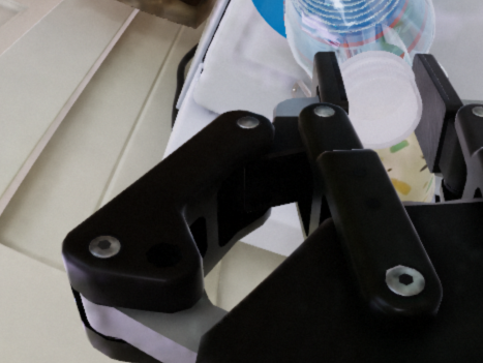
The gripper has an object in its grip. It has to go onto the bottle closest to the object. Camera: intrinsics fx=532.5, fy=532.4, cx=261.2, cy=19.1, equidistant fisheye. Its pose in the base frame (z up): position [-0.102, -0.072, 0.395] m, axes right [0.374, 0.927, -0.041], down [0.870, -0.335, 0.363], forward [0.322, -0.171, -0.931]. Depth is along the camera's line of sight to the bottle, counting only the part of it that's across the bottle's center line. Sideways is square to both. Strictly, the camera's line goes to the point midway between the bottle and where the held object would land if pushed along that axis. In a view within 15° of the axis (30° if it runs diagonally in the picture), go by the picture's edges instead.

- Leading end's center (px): (372, 89)
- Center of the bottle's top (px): (378, 76)
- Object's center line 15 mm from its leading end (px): (379, 115)
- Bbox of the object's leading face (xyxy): [328, 50, 415, 125]
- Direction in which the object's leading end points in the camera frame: [0.04, -0.40, 0.92]
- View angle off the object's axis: 32°
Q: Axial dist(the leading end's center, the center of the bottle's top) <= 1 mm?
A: No
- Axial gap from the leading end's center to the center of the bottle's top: 7 mm
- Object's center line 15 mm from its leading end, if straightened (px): (379, 114)
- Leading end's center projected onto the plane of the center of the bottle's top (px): (369, 79)
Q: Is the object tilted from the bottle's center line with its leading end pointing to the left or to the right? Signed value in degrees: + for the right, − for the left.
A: 1
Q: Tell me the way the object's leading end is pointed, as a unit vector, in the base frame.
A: [-0.04, 0.01, -1.00]
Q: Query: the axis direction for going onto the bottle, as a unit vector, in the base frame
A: [0.00, 0.00, -1.00]
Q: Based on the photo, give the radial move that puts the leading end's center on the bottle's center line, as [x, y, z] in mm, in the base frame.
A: [-0.2, 3.1, 0.0]
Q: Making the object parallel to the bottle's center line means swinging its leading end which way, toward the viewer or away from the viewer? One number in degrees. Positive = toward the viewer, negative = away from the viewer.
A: -2
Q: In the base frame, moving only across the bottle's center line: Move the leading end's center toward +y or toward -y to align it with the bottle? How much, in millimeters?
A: +y, 3 mm
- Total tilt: 2°
